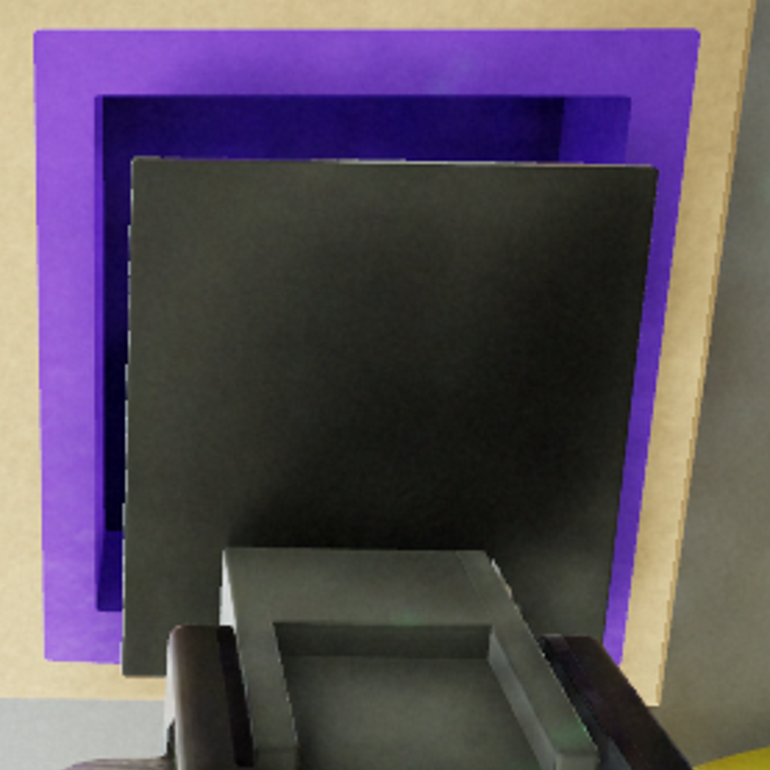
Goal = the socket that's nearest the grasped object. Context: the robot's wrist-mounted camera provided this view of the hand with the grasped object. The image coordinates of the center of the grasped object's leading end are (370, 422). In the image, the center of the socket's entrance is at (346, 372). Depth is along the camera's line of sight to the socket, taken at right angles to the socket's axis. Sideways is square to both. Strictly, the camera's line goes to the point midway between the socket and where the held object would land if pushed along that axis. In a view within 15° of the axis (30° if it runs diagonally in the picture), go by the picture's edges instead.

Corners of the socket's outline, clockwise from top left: (93, 95), (632, 95), (573, 620), (95, 614)
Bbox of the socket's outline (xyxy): [93, 95, 632, 620]
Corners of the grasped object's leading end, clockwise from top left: (131, 156), (653, 164), (581, 657), (121, 650)
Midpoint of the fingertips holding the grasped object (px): (374, 707)
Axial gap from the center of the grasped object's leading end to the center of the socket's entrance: 4.0 mm
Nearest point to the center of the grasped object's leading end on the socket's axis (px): (350, 380)
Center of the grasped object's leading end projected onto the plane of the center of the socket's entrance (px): (366, 413)

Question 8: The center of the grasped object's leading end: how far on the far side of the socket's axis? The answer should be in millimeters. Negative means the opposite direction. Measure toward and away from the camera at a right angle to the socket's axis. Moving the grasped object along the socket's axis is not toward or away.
5.8

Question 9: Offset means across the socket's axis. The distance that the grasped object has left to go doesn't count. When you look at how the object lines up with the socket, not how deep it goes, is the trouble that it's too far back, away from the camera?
Yes

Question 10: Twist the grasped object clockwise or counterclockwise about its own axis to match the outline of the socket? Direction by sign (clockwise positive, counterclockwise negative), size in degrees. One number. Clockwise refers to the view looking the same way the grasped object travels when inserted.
-1

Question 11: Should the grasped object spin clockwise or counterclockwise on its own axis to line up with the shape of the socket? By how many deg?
1° counterclockwise

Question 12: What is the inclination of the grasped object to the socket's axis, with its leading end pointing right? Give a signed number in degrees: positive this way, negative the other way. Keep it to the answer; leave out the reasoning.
-1

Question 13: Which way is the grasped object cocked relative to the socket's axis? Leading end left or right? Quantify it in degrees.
1° left

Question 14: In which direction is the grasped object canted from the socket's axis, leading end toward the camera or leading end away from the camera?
Toward

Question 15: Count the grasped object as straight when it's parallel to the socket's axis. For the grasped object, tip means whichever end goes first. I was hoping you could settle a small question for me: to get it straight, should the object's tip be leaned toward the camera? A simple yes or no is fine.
No
